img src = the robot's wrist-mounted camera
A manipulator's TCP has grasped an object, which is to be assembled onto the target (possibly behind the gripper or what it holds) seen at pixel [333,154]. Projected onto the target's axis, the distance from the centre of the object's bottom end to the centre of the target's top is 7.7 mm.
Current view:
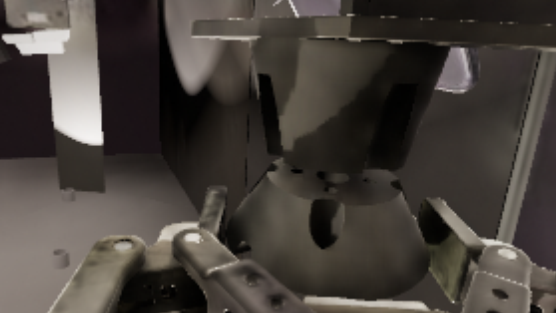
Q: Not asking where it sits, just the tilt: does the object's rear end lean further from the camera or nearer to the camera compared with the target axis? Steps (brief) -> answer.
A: Leading end at [332, 175]
20 mm back along its center line: [325, 225]
If it were straight, that would be at [327, 227]
The difference has a component of 2.0 px further from the camera
At about 1.06 px/mm, that's 2.0 / 1.06 = 1.9 mm
Its rear end leans asin(1.9 / 20) = 5° that way, so its leading end points nearer to the camera
Answer: further
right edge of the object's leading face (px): [404, 185]
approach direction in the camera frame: [0.04, -0.96, -0.29]
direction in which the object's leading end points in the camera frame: [0.05, -0.92, -0.38]
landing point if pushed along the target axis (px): [335, 154]
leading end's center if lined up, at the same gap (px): [331, 175]
